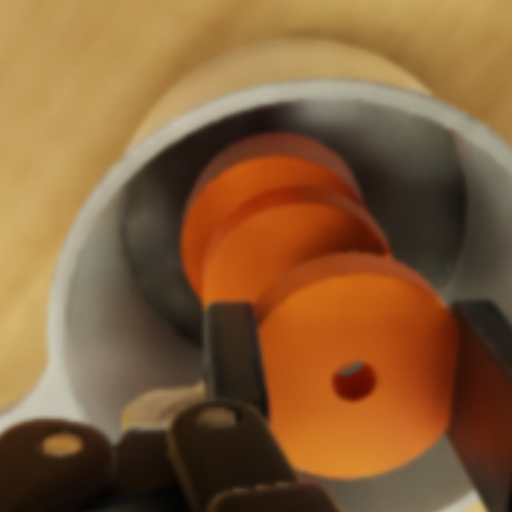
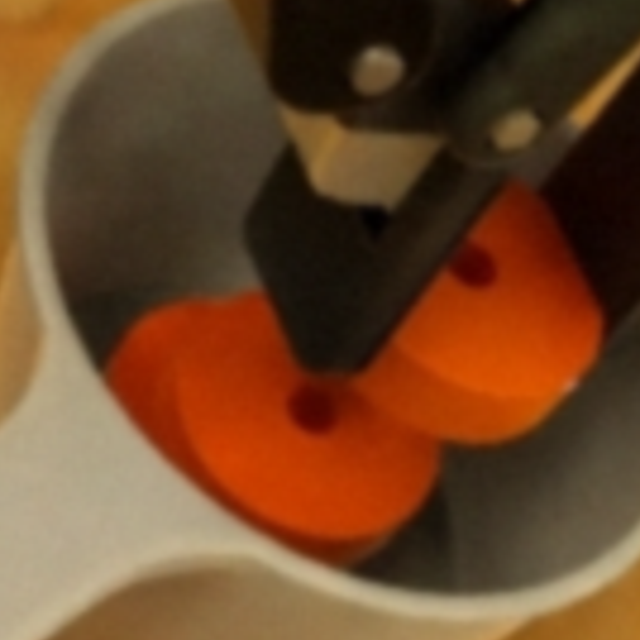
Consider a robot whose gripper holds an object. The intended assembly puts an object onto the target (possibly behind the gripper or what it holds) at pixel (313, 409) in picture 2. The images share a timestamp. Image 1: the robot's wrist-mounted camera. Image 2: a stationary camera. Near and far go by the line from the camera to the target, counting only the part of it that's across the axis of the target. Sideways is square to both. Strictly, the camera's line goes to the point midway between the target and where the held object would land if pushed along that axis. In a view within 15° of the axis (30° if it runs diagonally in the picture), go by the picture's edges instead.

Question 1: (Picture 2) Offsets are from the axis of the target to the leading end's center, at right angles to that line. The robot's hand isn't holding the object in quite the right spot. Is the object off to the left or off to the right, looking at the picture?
It's off to the right.
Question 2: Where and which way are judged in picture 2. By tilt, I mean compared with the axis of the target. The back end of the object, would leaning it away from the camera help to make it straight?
No
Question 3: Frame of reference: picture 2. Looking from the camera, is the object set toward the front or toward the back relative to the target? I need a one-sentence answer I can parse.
It is set toward the back.
